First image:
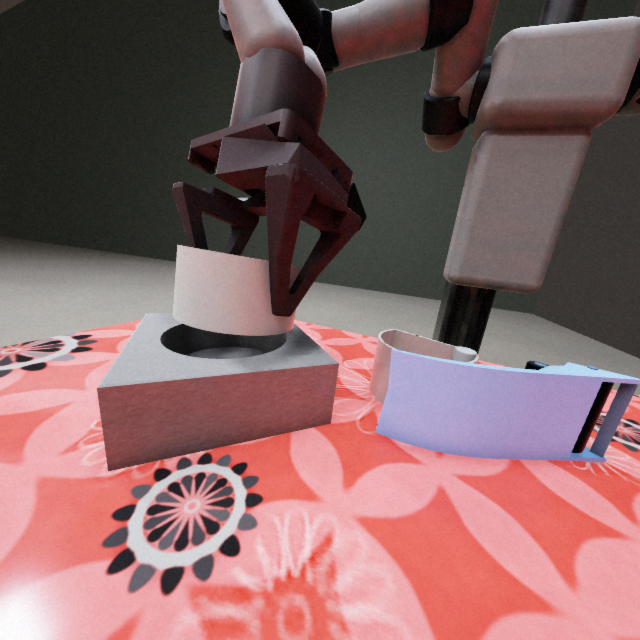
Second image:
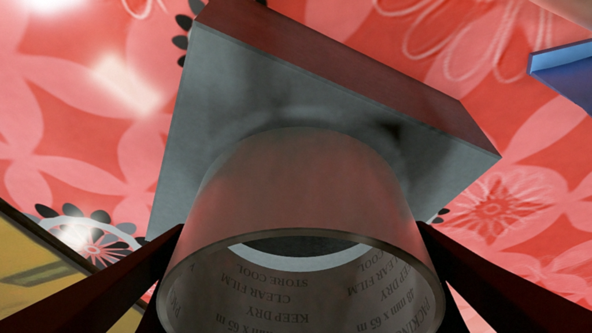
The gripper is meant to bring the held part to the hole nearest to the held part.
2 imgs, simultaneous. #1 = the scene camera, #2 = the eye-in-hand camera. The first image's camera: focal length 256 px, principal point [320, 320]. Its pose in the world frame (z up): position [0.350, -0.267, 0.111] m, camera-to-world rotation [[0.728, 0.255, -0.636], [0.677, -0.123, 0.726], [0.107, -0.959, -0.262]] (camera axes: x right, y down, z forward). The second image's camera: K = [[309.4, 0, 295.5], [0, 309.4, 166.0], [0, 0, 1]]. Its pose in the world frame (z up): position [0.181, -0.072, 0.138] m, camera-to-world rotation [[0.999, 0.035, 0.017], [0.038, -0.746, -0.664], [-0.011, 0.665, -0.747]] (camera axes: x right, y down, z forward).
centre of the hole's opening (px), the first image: [228, 334]
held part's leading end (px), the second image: [299, 215]
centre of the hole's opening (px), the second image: [299, 206]
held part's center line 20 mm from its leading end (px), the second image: [299, 254]
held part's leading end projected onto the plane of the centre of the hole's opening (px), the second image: [299, 195]
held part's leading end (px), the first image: [237, 318]
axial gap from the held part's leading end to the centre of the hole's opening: 0.011 m
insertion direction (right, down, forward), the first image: [-0.11, 0.96, 0.26]
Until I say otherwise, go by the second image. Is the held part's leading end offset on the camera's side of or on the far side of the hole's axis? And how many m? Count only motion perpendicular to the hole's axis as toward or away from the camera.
0.007 m to the camera's side
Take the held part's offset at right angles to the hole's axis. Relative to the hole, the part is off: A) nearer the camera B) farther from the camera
A
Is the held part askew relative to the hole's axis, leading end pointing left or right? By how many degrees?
0 deg
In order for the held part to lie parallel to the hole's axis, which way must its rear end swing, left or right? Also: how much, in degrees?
0 deg
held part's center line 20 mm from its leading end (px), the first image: [240, 291]
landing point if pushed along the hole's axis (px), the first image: [237, 332]
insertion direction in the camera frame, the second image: [0.01, -0.66, 0.75]
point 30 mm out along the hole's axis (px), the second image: [299, 265]
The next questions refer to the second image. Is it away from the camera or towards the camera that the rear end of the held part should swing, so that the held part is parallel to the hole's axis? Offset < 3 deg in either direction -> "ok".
away
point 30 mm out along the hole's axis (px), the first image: [229, 293]
